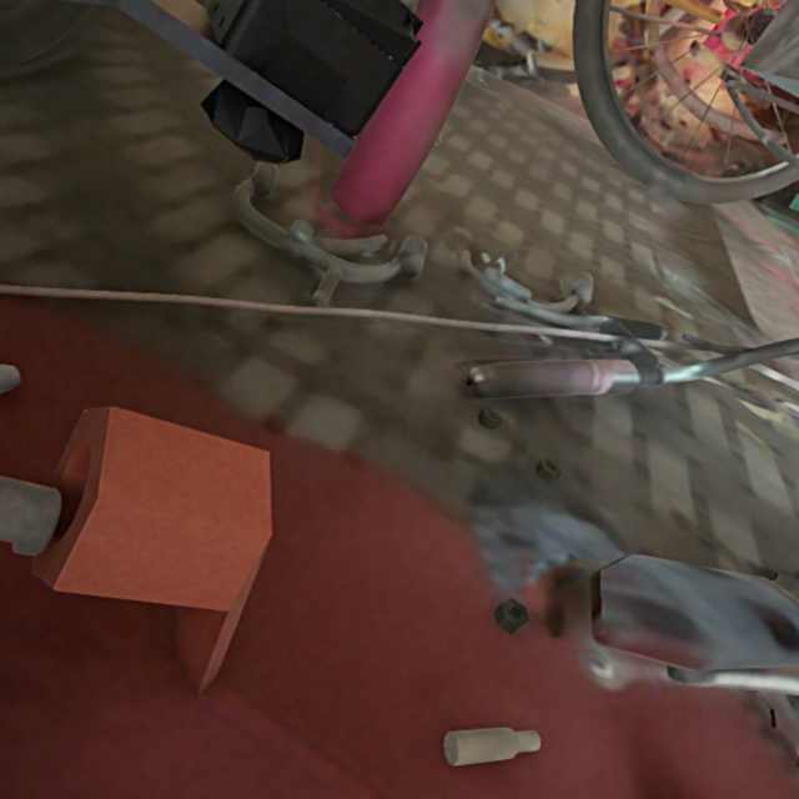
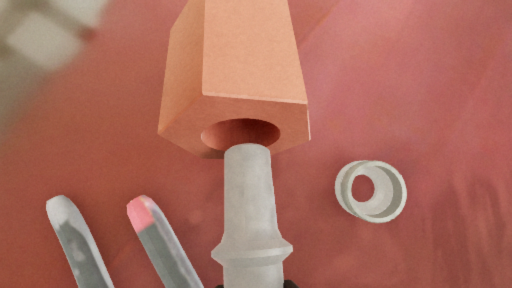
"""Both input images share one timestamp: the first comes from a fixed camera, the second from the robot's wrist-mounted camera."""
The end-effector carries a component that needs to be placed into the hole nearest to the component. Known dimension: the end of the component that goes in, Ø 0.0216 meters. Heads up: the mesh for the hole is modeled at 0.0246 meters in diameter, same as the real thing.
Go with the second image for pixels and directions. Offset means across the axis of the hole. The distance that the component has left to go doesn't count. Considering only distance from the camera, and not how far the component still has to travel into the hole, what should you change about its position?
Move it closer to the camera
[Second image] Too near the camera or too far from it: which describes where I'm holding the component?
Too far from it.
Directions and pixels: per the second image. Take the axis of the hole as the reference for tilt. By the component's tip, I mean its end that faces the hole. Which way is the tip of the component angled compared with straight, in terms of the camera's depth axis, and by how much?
Away from the camera, 2°
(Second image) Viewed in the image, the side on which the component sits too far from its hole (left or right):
Right
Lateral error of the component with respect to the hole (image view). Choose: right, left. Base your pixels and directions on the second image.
Right
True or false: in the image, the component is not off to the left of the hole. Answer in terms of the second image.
True
